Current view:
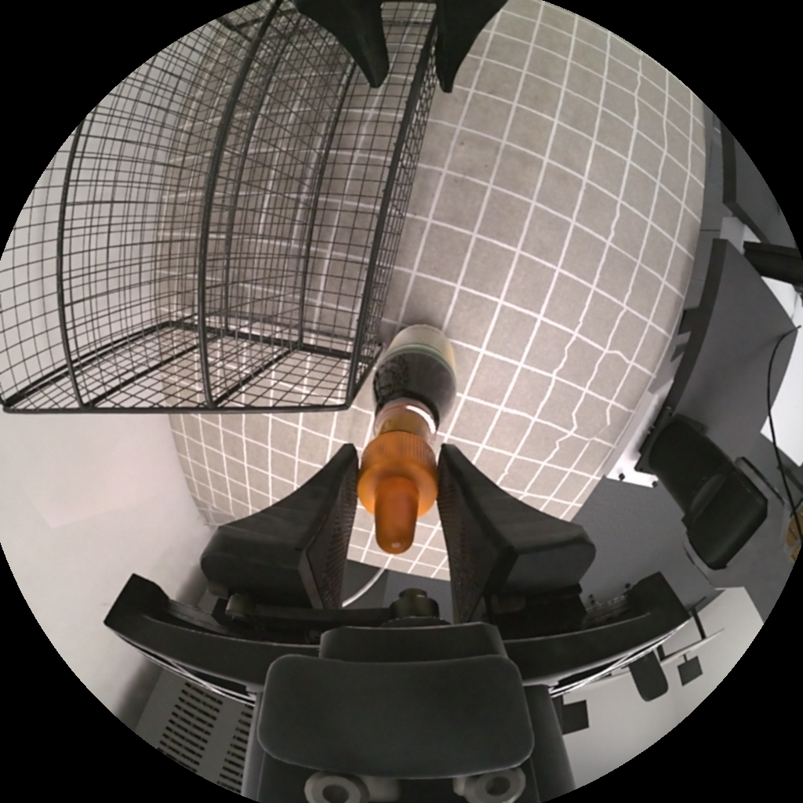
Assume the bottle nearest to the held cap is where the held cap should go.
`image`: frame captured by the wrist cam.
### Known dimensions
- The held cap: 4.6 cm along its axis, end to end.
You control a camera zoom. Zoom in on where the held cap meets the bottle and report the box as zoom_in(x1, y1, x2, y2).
zoom_in(250, 400, 490, 640)
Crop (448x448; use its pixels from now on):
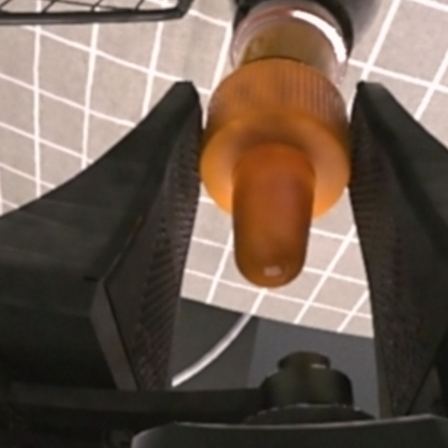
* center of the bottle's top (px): (279, 100)
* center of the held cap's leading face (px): (276, 121)
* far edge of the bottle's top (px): (270, 139)
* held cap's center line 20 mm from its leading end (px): (273, 176)
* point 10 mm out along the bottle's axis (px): (273, 127)
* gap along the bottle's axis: 8.2 mm
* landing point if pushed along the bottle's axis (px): (281, 100)
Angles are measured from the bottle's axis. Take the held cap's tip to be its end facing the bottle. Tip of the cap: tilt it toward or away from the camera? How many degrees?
Toward, 7°
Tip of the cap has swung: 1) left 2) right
1
